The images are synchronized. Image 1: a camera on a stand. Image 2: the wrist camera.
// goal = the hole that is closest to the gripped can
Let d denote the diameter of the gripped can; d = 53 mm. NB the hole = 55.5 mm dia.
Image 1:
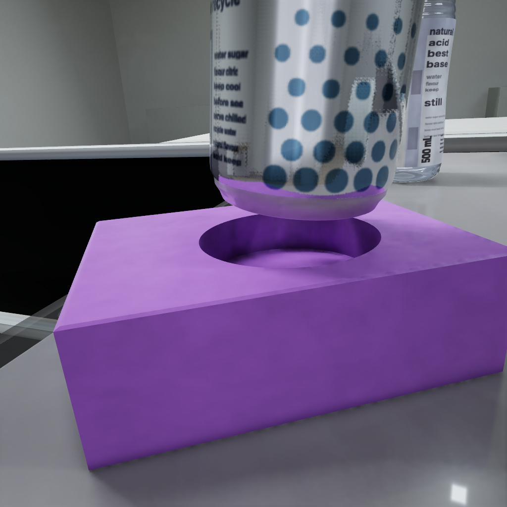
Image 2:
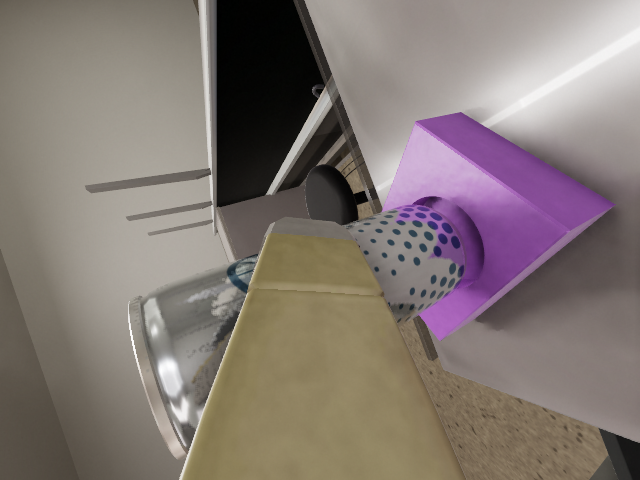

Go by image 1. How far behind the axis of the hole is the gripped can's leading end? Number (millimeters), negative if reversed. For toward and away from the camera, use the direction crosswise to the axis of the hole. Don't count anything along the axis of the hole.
0
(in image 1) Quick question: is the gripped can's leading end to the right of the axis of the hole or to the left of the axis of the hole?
Right
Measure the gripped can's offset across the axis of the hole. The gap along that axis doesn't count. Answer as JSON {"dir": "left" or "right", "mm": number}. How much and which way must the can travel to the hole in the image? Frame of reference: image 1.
{"dir": "left", "mm": 3}
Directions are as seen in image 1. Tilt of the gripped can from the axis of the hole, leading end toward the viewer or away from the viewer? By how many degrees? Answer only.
1° away
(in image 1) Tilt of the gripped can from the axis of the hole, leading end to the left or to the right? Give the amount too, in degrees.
6° left
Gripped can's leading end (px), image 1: [297, 199]
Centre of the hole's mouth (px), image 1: [288, 234]
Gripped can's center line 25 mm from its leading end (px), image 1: [305, 111]
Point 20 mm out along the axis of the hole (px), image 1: [286, 169]
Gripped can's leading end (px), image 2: [427, 247]
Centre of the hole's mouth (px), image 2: [437, 243]
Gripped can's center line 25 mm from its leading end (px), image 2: [395, 262]
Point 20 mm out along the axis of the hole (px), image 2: [411, 254]
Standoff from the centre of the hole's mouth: 11 mm
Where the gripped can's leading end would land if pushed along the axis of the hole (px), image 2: [441, 241]
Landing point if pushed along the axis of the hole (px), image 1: [298, 234]
